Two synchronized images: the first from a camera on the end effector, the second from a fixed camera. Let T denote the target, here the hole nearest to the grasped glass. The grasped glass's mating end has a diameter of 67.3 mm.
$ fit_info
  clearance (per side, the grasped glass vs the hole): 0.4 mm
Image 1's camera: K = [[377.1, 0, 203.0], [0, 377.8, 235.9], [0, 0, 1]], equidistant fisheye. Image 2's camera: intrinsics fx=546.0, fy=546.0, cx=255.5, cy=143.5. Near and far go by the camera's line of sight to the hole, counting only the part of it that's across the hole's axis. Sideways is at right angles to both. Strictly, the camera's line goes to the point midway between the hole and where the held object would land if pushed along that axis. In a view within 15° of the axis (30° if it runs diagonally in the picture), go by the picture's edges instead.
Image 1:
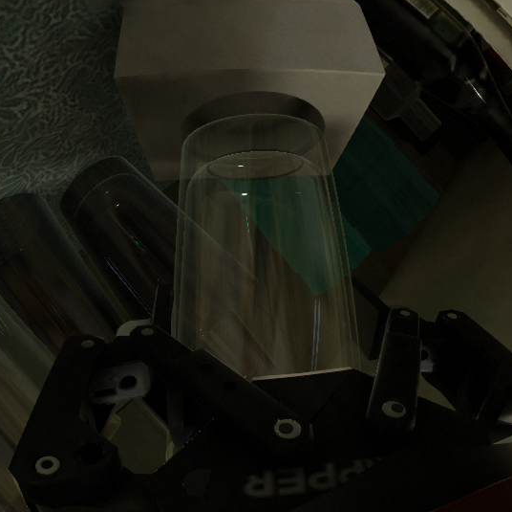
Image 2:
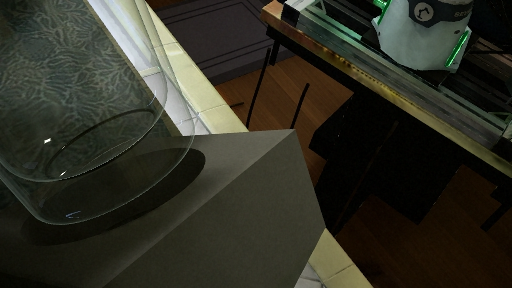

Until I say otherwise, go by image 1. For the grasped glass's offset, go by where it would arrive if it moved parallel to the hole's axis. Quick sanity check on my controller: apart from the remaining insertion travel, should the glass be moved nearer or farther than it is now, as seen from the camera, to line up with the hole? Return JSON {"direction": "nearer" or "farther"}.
{"direction": "farther"}
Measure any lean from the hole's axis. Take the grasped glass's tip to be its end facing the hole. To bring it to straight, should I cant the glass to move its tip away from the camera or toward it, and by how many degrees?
Tip away from the camera, 9°
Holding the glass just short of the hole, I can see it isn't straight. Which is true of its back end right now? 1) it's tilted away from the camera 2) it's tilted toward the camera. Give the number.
1
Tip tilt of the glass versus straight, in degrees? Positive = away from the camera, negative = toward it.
-9°
